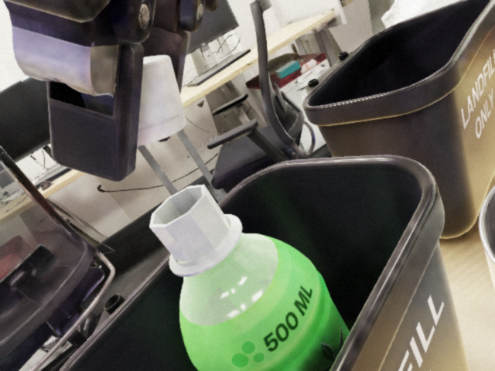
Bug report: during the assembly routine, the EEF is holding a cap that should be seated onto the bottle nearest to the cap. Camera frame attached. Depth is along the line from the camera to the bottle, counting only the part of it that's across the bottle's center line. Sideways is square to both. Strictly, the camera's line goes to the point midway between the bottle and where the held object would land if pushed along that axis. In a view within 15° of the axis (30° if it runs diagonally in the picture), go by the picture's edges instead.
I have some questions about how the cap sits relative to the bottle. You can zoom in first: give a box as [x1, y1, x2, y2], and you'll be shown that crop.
[40, 50, 280, 290]
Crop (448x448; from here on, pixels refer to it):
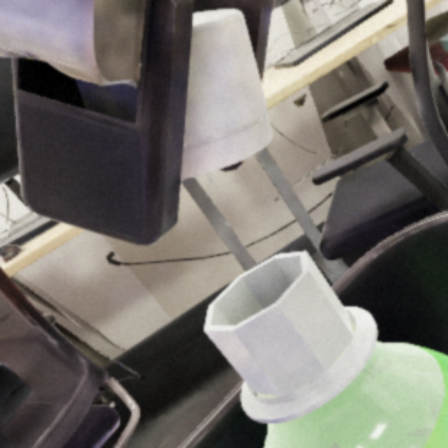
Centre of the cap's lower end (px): [188, 153]
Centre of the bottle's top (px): [256, 289]
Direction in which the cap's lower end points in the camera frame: [0.15, 0.88, 0.46]
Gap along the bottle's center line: 28.5 mm
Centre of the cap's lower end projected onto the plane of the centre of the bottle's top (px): [278, 280]
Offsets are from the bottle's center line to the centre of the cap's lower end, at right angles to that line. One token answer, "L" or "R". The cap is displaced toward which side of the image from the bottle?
R
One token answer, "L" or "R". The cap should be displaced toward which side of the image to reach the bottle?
L
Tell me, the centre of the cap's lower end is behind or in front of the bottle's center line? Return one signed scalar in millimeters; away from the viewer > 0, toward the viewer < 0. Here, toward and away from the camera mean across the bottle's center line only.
-2.6
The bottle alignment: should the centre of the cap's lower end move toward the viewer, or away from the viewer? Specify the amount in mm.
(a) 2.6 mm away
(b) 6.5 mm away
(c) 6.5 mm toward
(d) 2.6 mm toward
a
